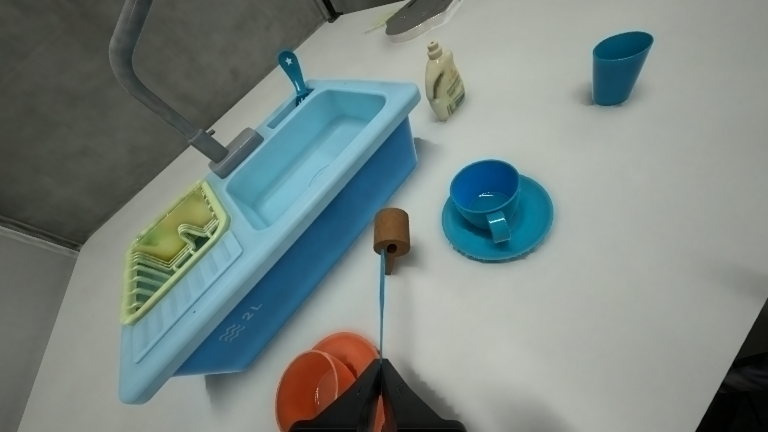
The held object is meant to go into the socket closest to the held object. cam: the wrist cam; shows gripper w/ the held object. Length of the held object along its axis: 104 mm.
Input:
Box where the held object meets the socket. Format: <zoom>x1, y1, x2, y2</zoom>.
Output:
<zoom>350, 220, 450, 320</zoom>
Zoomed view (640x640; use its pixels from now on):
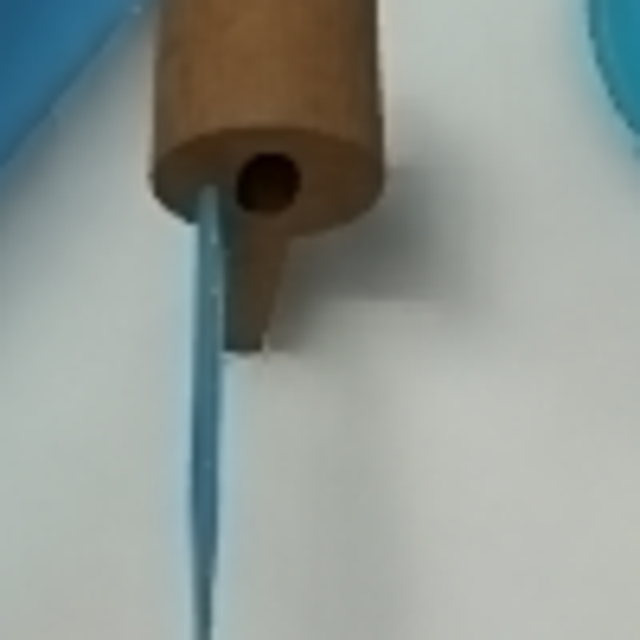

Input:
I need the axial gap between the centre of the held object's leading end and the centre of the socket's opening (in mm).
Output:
2

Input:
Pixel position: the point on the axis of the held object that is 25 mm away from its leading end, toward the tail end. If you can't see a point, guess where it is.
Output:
[207, 364]

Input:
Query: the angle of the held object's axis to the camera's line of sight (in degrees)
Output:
61

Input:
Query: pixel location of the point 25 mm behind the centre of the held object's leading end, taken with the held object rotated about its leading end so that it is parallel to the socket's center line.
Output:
[207, 364]

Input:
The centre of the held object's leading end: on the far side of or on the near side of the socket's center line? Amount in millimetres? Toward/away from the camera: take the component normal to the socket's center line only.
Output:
1 mm to the near side

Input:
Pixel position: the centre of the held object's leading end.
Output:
[210, 190]

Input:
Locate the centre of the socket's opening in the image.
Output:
[267, 185]
